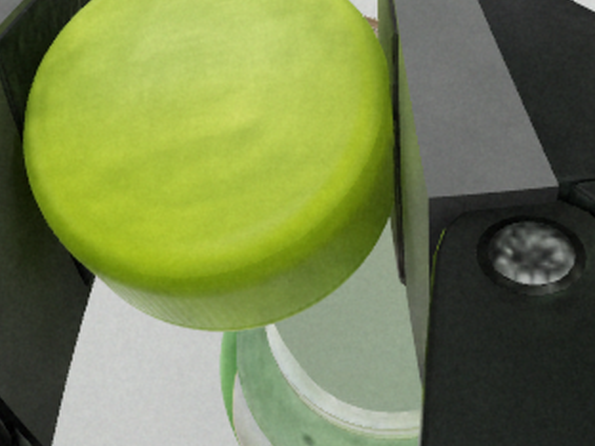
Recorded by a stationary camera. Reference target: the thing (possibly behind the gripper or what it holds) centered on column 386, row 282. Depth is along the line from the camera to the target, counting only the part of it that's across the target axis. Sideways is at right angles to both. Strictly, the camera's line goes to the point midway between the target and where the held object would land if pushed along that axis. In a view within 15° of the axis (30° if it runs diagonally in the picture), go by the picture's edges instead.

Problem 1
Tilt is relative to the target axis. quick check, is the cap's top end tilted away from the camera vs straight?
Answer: no
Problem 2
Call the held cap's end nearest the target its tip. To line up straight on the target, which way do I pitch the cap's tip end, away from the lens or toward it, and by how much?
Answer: Toward the lens, 2°
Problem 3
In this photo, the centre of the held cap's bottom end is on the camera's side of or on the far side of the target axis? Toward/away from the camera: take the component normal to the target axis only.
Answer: far side
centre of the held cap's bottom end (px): (225, 159)
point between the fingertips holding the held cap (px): (239, 64)
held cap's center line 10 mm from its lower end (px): (196, 96)
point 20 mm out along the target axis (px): (381, 202)
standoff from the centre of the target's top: 18.0 mm
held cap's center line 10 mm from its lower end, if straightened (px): (198, 92)
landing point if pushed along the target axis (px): (262, 240)
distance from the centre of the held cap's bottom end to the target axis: 14.6 mm
